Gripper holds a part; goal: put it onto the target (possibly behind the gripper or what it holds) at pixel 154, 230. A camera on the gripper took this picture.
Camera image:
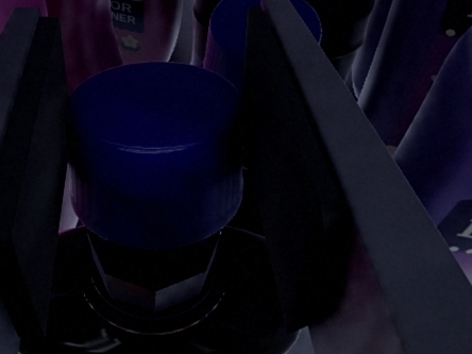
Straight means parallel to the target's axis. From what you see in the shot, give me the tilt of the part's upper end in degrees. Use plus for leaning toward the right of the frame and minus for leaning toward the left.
-2°

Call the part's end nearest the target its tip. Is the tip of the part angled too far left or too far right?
Too far right

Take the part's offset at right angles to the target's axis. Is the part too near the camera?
No

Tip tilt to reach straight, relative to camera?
21° away from the camera.

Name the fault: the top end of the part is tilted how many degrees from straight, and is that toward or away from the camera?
21 degrees away from the camera

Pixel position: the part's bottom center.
(156,191)

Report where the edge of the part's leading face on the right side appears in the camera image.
(241,187)

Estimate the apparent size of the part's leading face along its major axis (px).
172 px

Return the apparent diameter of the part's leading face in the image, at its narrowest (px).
105 px

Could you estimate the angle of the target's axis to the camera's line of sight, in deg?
24 degrees

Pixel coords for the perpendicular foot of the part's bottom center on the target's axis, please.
(155,212)

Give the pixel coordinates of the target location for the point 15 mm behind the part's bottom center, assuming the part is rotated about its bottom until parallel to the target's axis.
(157,144)

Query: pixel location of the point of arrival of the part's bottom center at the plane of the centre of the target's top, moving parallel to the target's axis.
(155,210)
